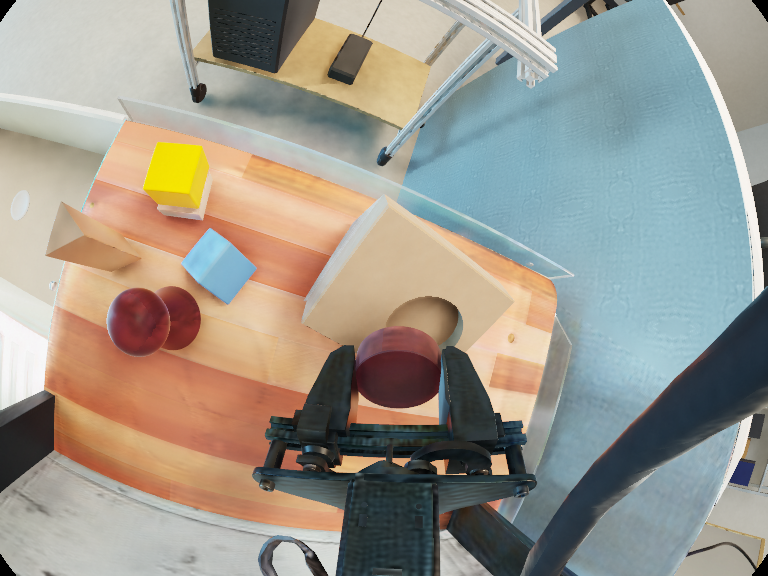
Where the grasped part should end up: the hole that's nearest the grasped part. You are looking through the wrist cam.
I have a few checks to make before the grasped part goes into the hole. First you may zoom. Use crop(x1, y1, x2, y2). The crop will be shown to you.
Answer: crop(280, 210, 500, 430)
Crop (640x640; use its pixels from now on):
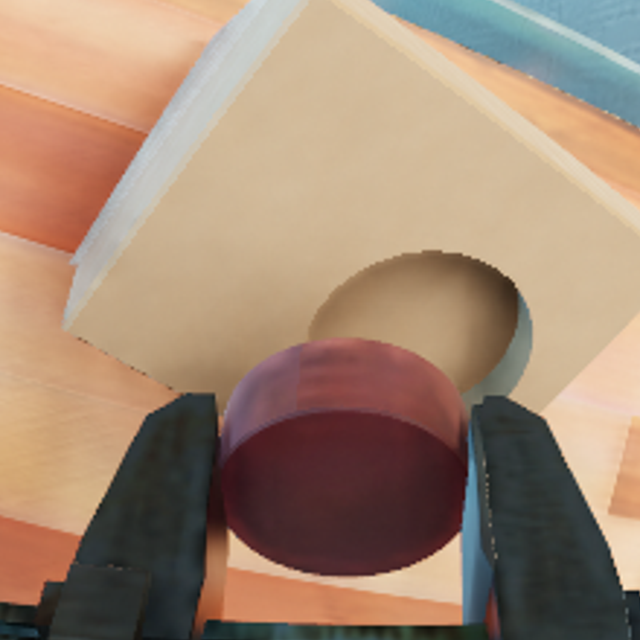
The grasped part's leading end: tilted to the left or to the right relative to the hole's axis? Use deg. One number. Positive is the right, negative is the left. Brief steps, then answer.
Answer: Leading end at (346, 429)
10 mm back along its center line: (345, 472)
If it were straight, that would be at (353, 469)
The difference has a component of 8.5 px to the left
At about 6.29 px/mm, that's 8.5 / 6.29 = 1.4 mm
Its rear end leans asin(1.4 / 10) = 8° that way, so its leading end points to the right
=> 8
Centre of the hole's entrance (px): (420, 353)
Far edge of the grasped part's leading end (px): (368, 506)
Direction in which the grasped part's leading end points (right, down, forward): [0.05, -0.53, 0.84]
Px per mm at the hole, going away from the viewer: 4.4
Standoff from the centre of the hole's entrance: 16.8 mm
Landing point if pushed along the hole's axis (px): (336, 369)
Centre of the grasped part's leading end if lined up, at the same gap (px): (437, 411)
